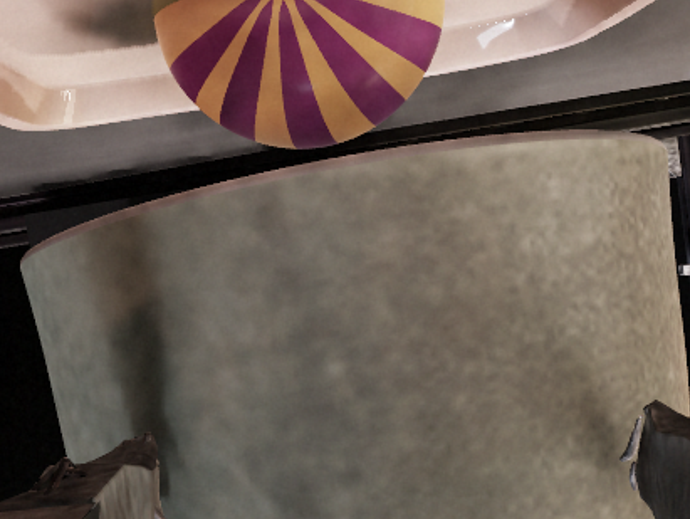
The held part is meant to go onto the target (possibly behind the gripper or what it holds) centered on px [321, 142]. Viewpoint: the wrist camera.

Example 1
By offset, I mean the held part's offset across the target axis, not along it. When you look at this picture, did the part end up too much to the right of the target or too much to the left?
right

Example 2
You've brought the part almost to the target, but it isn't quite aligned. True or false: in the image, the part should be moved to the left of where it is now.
True

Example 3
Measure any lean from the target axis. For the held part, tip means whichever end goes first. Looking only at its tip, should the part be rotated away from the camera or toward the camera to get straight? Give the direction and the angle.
Toward the camera, 6°

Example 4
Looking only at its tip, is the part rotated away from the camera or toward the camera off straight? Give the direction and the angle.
Away from the camera, 6°

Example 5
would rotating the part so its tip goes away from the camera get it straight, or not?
no
